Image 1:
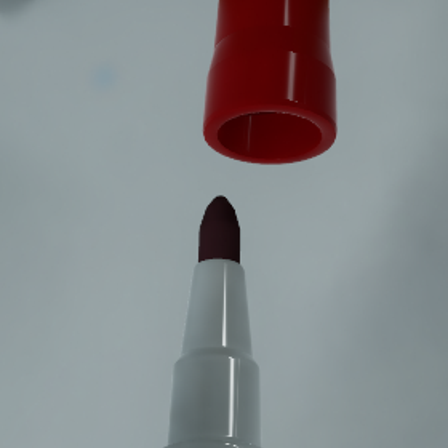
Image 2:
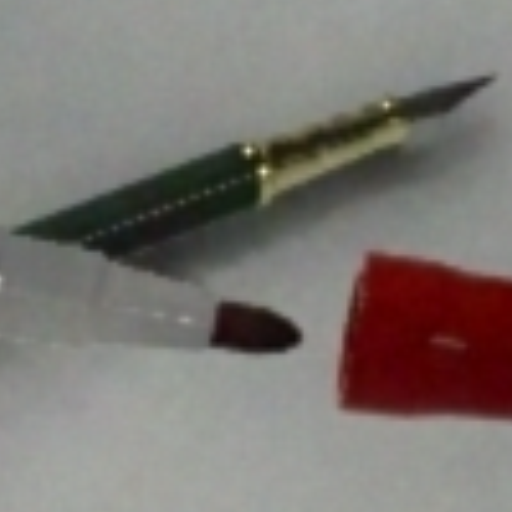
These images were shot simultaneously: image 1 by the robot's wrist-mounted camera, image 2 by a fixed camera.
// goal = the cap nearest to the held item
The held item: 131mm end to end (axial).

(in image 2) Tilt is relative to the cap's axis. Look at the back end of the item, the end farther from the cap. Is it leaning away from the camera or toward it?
Toward it

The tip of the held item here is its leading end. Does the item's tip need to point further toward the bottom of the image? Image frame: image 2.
No

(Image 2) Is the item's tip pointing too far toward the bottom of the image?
Yes

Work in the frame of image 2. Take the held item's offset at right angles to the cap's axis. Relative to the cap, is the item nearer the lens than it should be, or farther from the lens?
Farther

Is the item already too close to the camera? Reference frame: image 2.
No

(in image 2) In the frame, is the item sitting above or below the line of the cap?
Below

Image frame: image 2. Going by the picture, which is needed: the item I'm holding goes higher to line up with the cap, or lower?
higher
